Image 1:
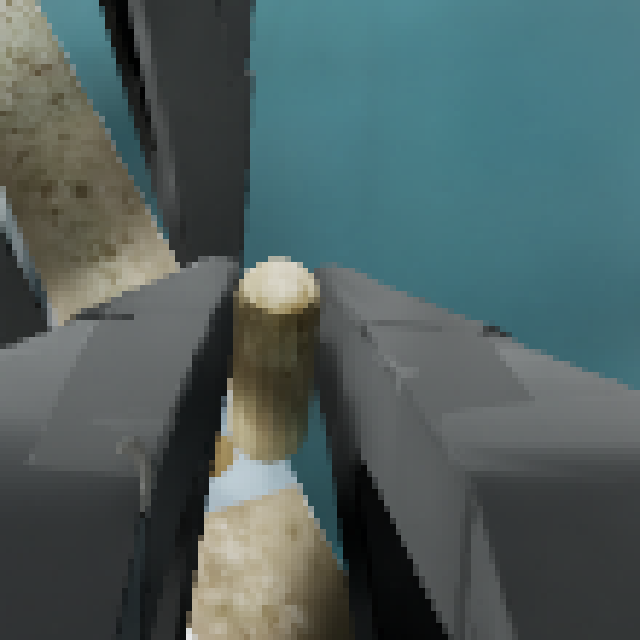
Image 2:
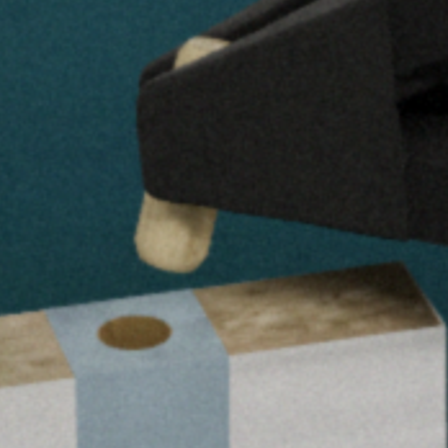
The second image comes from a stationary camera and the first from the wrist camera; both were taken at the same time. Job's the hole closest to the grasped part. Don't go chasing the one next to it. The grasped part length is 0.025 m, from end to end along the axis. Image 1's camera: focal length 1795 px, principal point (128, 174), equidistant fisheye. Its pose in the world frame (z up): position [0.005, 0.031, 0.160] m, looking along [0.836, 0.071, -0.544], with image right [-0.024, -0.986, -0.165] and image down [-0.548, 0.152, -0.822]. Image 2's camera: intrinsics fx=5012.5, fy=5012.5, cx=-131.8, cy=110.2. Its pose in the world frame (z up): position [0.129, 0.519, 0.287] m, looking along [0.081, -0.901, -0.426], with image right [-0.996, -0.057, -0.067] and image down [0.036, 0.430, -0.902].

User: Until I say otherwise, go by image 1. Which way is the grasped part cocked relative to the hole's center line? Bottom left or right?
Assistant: Left
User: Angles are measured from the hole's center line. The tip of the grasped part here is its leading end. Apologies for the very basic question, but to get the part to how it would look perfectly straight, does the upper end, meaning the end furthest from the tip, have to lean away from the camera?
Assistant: Yes
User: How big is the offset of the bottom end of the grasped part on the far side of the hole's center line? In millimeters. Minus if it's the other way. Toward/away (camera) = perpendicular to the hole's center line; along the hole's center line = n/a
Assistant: -4
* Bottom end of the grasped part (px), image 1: (267, 437)
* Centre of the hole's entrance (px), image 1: (197, 456)
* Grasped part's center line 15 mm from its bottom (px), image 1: (274, 350)
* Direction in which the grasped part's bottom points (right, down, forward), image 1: [0.02, 0.67, 0.74]
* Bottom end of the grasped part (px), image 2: (167, 260)
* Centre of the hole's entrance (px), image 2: (134, 332)
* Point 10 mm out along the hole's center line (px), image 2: (130, 250)
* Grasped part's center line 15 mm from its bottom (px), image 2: (197, 132)
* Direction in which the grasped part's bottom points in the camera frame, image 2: [-0.20, 0.93, 0.30]
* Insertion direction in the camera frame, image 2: [0.07, 0.90, 0.43]
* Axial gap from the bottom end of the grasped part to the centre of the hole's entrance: 5 mm
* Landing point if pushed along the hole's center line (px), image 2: (169, 299)
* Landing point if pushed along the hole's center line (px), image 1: (272, 470)
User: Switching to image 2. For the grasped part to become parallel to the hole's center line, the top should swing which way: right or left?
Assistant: Left
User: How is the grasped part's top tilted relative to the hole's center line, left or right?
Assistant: Right
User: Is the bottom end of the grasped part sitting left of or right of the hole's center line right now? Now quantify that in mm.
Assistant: 4 mm right
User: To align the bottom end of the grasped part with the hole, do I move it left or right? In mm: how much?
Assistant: 4 mm left
